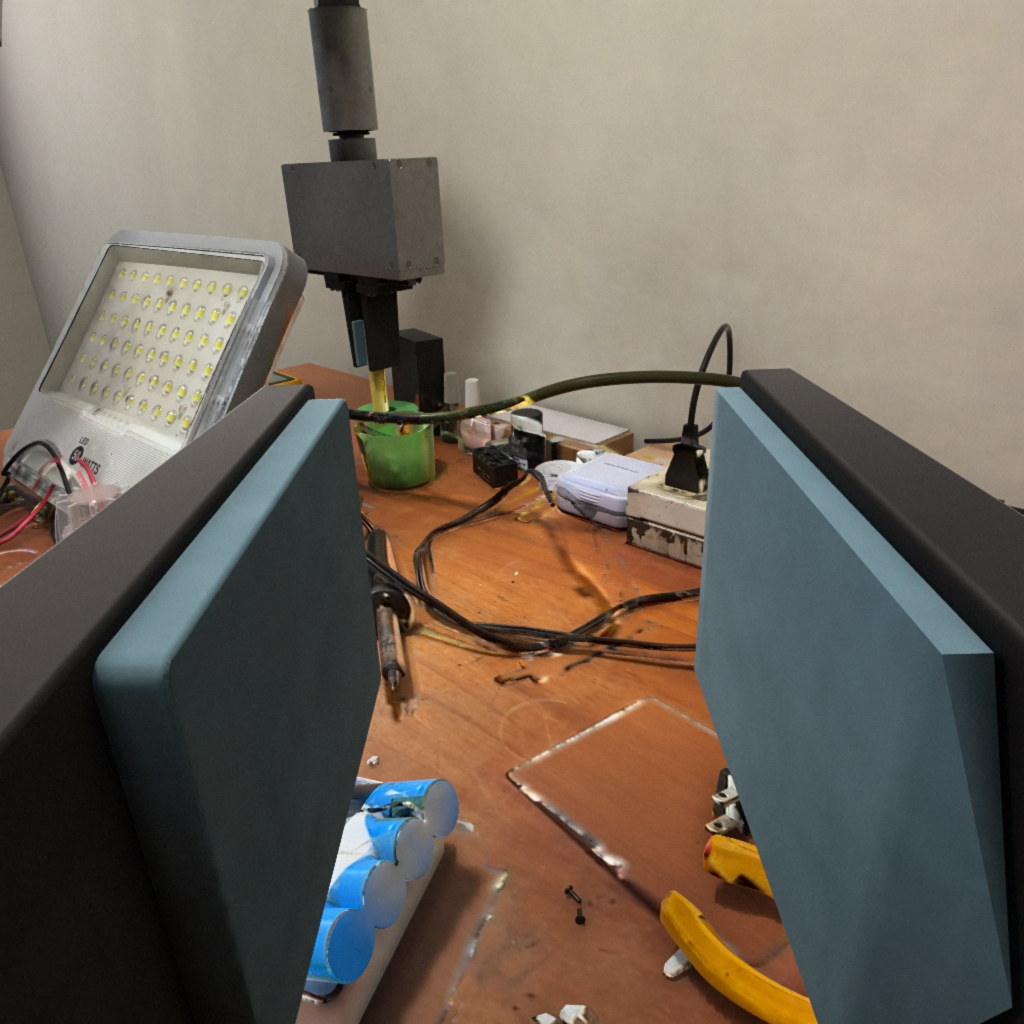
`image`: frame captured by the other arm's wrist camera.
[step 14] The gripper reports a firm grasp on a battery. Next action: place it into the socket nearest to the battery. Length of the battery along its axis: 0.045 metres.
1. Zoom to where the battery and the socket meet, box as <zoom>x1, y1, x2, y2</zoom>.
<zoom>320, 350, 420, 450</zoom>
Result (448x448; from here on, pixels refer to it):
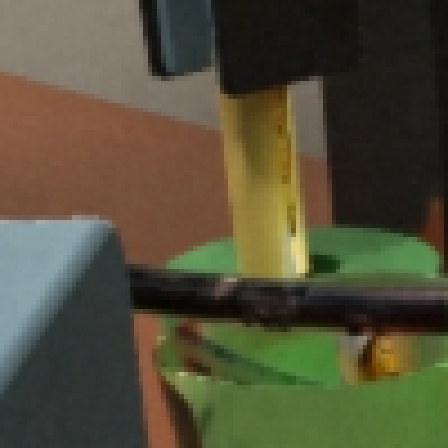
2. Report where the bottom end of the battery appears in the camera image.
(273, 272)
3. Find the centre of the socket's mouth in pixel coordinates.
(299, 267)
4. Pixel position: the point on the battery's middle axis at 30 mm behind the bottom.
(256, 122)
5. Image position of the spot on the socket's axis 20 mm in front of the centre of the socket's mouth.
(290, 168)
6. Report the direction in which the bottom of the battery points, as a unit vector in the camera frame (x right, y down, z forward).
[0.04, 0.91, 0.41]
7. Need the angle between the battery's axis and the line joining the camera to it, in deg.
74°
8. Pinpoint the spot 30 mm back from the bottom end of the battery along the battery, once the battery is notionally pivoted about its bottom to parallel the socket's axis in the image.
(259, 122)
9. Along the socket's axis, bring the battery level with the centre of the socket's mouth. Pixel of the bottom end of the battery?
(274, 278)
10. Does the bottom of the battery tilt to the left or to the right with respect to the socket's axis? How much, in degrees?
right, 1°
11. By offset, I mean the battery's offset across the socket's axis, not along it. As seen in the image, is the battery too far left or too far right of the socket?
Too far left
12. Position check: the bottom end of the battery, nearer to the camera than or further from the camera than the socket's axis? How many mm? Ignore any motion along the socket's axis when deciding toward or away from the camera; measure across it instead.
Hard to tell from this view: probably between 9 mm nearer and 4 mm further. I'd look again from closer, or from another side.
